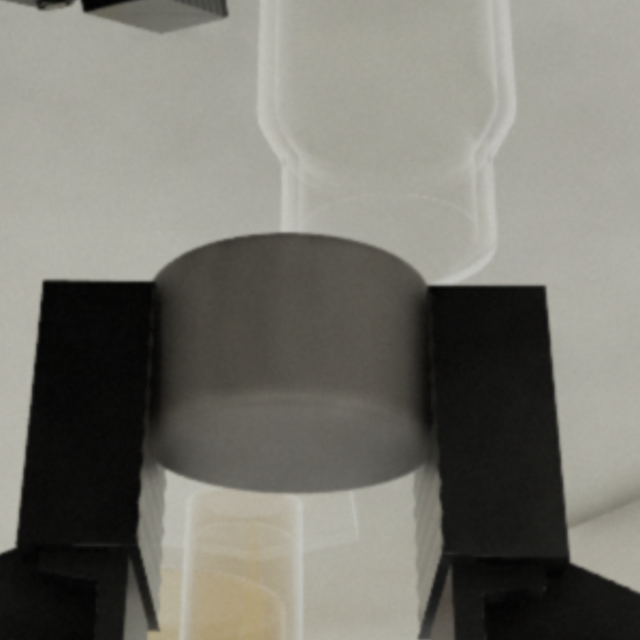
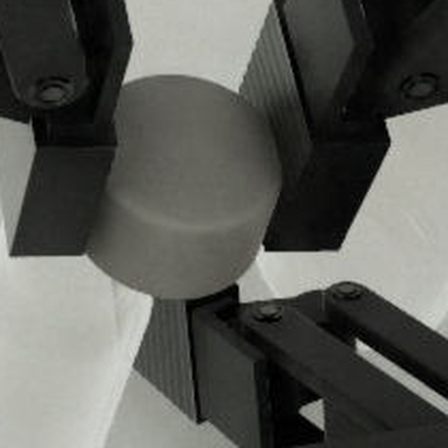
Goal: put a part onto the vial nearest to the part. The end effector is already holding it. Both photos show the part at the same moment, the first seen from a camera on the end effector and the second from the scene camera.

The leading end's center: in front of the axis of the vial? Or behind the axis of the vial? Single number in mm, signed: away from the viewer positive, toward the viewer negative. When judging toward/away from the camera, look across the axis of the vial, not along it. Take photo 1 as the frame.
-4
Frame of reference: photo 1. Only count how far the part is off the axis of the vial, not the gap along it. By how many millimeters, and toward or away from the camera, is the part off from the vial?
4 mm toward the camera.
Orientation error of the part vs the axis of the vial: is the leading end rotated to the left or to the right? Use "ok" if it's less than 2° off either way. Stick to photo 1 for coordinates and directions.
ok
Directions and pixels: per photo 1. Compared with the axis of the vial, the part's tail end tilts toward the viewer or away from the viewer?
Away
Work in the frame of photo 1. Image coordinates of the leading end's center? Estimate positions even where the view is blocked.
(288, 293)
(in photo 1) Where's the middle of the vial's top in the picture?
(389, 262)
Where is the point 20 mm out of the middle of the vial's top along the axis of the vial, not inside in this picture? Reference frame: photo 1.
(395, 514)
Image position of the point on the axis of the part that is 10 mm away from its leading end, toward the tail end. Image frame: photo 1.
(286, 423)
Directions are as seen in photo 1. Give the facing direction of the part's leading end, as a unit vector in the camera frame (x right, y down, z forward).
[0.05, -0.90, 0.43]
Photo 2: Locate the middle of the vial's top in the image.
(80, 218)
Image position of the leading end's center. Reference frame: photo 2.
(164, 220)
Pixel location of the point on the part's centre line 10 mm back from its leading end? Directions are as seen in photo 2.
(182, 160)
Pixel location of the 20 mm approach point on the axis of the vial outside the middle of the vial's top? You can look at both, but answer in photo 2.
(112, 104)
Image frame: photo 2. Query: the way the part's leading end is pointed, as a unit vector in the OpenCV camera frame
[-0.08, 0.71, 0.70]
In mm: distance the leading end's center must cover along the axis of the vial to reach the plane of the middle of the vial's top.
5 mm
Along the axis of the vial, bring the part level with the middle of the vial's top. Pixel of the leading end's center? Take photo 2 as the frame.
(156, 245)
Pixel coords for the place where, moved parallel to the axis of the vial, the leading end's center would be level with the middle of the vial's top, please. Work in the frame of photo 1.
(288, 237)
